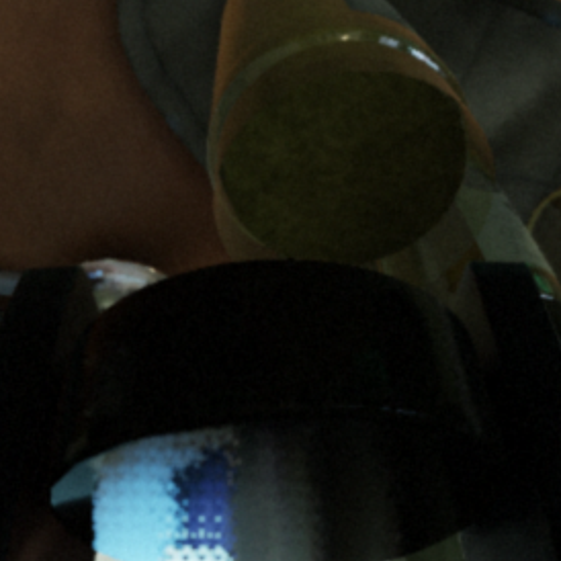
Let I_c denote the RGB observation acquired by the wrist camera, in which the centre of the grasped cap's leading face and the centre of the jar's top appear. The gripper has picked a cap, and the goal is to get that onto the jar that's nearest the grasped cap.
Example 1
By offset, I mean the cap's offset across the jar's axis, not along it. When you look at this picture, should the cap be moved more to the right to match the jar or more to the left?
right
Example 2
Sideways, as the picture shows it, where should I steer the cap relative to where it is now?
Further right
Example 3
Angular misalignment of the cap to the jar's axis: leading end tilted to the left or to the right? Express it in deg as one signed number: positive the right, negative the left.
1
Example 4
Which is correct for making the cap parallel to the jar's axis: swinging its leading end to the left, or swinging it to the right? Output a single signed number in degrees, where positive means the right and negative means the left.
-1
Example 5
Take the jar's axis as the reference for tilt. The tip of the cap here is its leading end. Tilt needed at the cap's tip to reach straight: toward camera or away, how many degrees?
Away, 4°
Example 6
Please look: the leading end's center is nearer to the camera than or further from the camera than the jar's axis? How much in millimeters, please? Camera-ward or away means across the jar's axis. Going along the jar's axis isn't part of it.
further, 3.2 mm
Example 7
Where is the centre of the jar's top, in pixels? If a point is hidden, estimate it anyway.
[349, 172]
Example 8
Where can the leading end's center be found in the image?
[272, 406]
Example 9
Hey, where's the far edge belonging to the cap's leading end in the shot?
[301, 484]
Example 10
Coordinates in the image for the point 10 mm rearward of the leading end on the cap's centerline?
[278, 493]
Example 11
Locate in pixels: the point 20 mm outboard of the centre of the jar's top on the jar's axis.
[373, 257]
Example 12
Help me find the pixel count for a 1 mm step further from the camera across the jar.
5.6
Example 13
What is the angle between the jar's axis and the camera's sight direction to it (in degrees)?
33°
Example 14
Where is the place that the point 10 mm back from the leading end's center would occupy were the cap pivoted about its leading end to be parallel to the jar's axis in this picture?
[279, 490]
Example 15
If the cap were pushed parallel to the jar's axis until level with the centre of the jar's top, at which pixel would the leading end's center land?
[260, 205]
